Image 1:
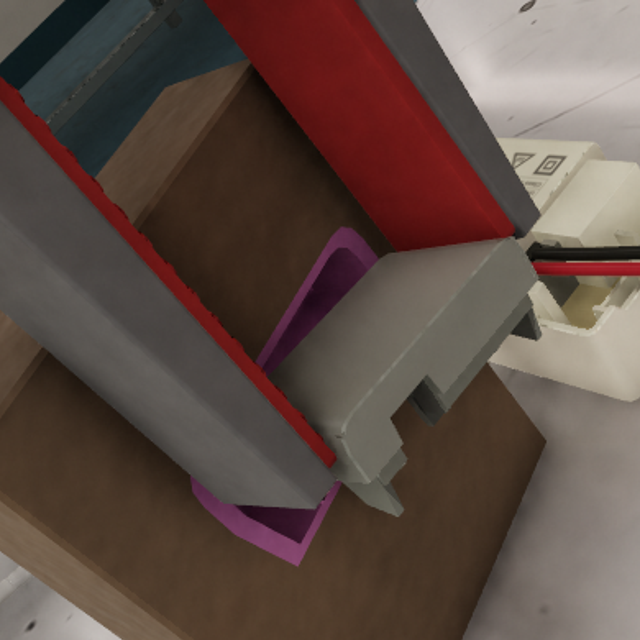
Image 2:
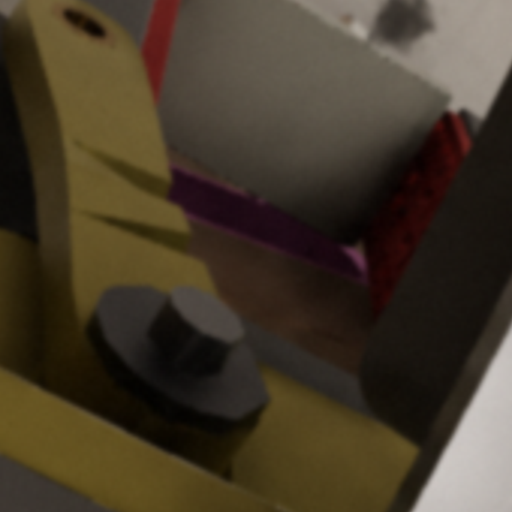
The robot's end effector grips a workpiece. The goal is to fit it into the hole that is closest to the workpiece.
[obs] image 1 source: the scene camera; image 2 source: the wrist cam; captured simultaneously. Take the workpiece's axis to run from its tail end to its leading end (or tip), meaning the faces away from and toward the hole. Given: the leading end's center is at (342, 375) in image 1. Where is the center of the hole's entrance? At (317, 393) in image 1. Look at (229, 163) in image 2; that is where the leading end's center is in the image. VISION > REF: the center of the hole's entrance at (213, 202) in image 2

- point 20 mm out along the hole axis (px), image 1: (418, 391)
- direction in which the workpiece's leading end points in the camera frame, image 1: [-0.64, -0.01, 0.77]
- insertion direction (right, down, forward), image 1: [-0.73, 0.01, 0.68]
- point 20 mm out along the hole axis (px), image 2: (273, 74)
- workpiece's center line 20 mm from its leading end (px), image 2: (306, 40)
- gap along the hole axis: 6.7 mm
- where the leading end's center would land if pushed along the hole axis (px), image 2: (209, 206)
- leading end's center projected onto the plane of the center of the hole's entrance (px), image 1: (310, 376)

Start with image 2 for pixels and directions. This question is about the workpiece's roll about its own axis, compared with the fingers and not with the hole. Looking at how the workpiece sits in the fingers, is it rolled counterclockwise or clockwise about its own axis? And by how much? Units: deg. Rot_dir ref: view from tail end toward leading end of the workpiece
clockwise, 3°

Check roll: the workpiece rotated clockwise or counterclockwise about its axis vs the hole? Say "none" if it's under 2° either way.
clockwise

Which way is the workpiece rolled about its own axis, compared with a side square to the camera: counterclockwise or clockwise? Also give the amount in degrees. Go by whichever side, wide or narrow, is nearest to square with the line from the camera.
counterclockwise, 7°

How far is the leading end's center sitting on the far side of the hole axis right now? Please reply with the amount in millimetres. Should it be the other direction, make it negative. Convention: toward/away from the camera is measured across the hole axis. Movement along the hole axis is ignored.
-2.9

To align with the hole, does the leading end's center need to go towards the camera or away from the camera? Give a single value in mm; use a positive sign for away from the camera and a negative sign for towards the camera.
2.9

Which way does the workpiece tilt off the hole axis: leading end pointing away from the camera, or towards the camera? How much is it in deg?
away, 3°

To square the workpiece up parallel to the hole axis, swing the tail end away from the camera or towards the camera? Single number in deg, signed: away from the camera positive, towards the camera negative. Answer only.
3

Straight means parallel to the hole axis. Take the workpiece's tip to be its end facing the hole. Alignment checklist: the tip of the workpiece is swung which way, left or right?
left
